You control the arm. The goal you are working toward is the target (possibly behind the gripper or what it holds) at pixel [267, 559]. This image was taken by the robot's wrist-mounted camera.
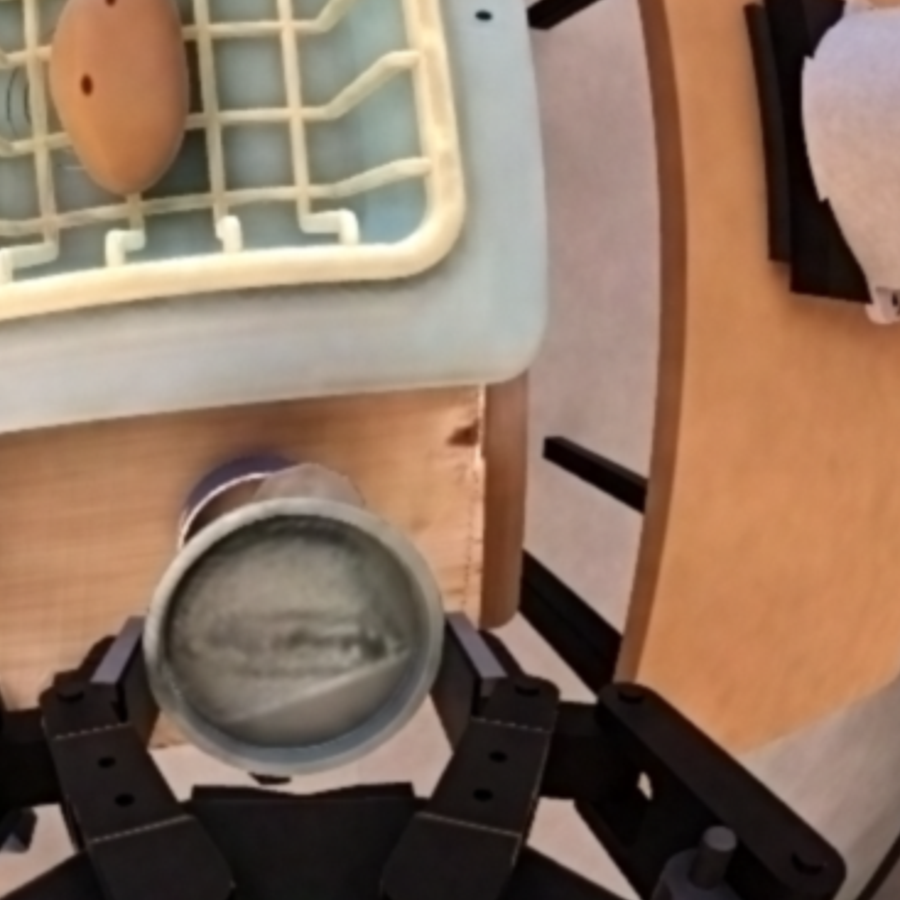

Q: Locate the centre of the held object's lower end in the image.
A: (293, 635)

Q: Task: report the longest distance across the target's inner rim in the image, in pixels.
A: 172

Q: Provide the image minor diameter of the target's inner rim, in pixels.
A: 155

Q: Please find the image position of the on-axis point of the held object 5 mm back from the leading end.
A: (296, 644)

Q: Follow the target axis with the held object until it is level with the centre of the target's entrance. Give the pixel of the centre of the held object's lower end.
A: (256, 513)

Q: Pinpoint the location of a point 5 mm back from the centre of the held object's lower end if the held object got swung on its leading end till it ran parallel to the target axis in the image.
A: (297, 646)

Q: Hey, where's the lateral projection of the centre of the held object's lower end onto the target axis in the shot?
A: (306, 694)

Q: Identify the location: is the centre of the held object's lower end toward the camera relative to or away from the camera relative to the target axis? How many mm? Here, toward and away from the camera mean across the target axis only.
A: 17.1 mm toward

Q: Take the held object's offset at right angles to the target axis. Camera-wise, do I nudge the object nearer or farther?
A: farther

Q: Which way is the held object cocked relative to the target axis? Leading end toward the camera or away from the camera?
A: away

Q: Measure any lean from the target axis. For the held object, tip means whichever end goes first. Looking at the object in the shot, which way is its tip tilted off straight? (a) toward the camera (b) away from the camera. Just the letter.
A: b
